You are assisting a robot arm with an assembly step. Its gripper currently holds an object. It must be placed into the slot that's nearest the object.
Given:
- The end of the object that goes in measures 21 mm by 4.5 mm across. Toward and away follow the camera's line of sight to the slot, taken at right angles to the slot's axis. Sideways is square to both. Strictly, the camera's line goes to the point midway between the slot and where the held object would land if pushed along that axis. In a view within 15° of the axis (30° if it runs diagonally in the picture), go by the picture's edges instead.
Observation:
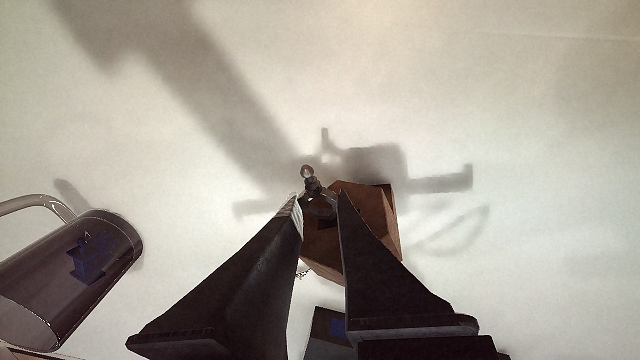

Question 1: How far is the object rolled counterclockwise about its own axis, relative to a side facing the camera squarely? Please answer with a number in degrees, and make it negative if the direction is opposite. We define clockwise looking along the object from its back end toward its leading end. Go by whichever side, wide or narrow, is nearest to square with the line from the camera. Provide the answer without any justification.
-32
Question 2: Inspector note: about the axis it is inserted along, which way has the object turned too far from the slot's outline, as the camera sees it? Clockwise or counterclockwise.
clockwise
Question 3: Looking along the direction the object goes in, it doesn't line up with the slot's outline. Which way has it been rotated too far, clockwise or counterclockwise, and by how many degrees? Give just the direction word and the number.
clockwise 13
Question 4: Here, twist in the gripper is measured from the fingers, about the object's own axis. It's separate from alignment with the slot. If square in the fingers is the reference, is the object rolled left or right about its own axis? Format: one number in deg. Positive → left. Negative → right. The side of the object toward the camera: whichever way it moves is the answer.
13
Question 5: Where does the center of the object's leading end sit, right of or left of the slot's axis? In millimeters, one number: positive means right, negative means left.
-4
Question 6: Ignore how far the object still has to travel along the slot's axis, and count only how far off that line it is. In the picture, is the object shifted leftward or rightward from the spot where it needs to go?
It's shifted leftward.
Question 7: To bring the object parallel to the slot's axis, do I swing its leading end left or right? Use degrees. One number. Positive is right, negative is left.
9
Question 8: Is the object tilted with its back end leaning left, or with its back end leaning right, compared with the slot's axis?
right
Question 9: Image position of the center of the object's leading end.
[325, 215]
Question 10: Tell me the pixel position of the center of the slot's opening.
[338, 219]
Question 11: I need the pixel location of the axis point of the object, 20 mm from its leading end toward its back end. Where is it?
[315, 191]
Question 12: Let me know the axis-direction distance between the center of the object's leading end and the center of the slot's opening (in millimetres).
7
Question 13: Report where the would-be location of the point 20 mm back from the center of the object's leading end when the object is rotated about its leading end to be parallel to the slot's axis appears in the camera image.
[308, 193]
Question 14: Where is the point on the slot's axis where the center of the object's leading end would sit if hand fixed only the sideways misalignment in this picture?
[333, 212]
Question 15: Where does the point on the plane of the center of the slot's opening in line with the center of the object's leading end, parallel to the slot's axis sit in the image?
[330, 223]
